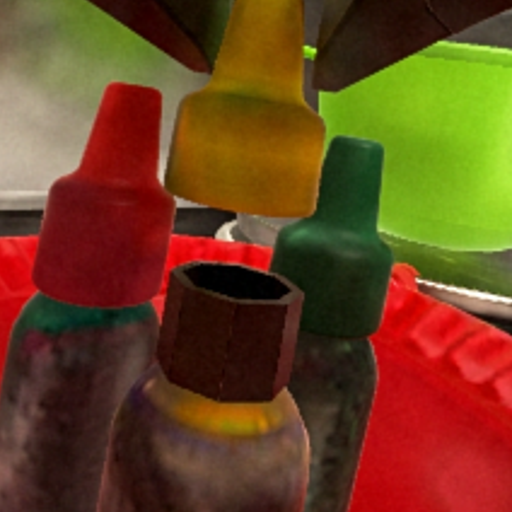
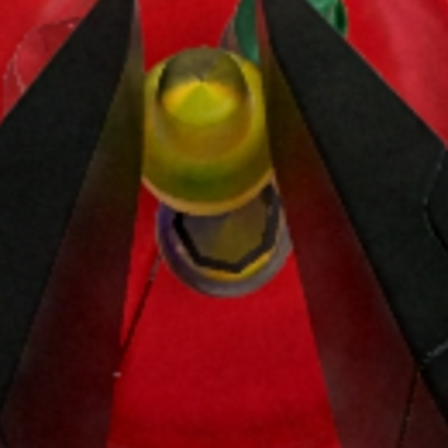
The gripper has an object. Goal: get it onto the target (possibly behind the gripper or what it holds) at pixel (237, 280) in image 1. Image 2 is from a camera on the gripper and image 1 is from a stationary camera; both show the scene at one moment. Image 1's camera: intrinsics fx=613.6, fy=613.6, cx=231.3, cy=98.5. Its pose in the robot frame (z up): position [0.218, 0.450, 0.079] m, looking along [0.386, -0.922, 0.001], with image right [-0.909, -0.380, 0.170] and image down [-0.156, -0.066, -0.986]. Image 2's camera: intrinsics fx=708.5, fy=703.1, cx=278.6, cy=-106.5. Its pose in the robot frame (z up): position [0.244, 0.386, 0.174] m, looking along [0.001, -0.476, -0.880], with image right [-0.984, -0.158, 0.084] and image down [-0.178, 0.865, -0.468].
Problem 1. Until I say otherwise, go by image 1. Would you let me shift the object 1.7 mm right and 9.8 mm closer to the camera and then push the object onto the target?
No. Swing the object's upper end 2.3 deg closer to the camera, pivoting on its leading end. Then make that move, and guide it straight on.
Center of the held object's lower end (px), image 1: (237, 203)
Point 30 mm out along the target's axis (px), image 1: (278, 40)
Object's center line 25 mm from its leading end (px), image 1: (266, 27)
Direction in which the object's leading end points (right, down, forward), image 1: [-0.16, 0.99, -0.04]
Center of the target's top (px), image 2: (228, 212)
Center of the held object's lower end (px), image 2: (207, 140)
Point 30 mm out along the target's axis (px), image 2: (233, 194)
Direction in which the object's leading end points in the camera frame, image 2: [-0.07, 0.50, 0.86]
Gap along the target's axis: 7.7 mm
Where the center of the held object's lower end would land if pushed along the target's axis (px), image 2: (207, 148)
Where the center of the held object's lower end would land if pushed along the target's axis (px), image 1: (228, 258)
